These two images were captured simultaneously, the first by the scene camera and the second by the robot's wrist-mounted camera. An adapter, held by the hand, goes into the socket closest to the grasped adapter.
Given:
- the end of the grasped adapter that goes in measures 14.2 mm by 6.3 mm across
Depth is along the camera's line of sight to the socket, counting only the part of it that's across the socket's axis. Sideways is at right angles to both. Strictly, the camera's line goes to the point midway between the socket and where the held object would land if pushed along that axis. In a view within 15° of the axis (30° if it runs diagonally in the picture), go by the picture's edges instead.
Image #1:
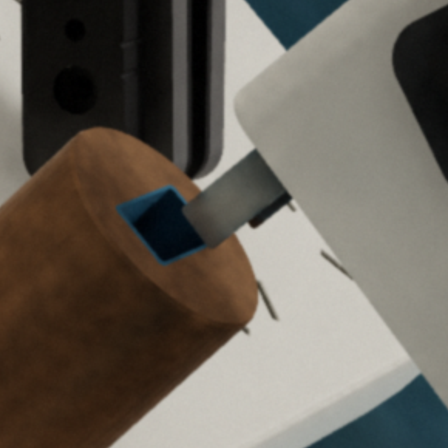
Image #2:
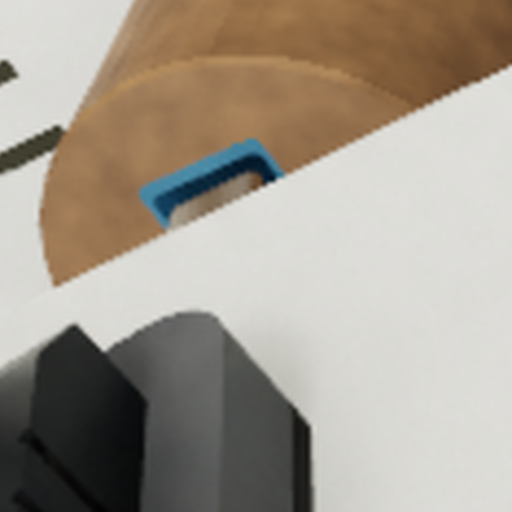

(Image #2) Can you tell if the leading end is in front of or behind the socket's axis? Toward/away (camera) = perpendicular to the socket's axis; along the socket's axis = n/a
in front
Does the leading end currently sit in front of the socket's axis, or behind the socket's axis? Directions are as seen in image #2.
in front
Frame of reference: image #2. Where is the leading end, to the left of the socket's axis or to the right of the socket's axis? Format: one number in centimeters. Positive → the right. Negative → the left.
0.01
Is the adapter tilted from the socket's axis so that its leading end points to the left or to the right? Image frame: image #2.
left
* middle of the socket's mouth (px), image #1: [167, 224]
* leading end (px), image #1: [217, 219]
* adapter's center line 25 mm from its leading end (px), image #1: [365, 100]
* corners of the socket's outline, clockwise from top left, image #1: [119, 208], [171, 187], [214, 240], [162, 262]
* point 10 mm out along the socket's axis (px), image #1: [223, 173]
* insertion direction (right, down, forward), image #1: [-0.67, 0.61, 0.42]
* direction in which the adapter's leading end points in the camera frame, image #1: [-0.68, 0.56, 0.47]
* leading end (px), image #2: [283, 270]
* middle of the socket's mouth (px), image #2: [279, 273]
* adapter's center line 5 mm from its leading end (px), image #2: [269, 323]
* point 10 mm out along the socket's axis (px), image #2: [239, 374]
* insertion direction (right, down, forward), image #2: [0.21, -0.66, 0.72]
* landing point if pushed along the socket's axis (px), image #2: [301, 225]
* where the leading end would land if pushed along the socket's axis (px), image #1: [192, 242]
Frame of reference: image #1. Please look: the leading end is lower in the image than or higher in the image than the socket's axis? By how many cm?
lower, 0.37 cm
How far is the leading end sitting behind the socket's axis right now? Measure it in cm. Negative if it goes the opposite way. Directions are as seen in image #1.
0.19
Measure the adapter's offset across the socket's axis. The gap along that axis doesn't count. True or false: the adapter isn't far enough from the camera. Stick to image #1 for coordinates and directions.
False
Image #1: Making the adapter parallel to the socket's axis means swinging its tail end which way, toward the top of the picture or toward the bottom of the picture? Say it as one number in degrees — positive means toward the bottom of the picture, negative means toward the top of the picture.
-3
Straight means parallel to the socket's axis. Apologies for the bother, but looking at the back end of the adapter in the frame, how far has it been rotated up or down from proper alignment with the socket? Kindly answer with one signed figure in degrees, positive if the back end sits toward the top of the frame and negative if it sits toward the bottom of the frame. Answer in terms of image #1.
-3°
